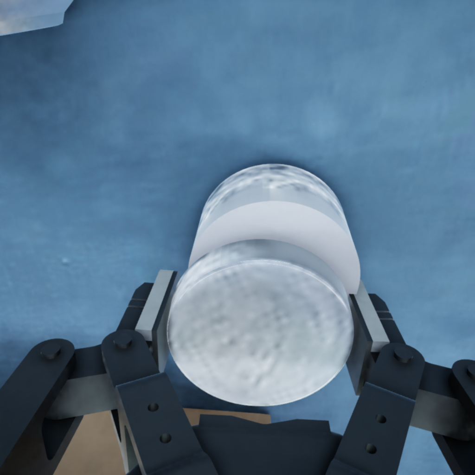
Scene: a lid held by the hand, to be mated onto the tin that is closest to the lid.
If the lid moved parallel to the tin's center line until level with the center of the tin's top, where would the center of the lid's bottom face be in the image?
(259, 310)
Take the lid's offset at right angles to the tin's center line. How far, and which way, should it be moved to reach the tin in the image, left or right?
4.7 mm right
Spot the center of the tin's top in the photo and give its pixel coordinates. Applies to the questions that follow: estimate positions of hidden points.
(273, 279)
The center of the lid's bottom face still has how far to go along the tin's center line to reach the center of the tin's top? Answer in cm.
0.39 cm
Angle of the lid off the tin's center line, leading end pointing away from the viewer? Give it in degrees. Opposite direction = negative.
1
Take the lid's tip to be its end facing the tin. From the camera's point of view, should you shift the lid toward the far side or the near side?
The near side
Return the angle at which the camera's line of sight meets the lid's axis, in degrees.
37
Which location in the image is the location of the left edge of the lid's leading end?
(171, 317)
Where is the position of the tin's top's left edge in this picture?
(187, 278)
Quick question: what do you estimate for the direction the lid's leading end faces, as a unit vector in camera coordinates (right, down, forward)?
[0.03, -0.46, 0.89]
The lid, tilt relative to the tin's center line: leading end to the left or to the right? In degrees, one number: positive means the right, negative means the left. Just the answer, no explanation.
-1
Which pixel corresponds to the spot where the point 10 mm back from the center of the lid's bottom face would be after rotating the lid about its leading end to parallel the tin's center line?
(258, 336)
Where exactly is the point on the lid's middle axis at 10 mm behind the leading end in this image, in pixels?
(259, 335)
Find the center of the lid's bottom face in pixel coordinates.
(259, 317)
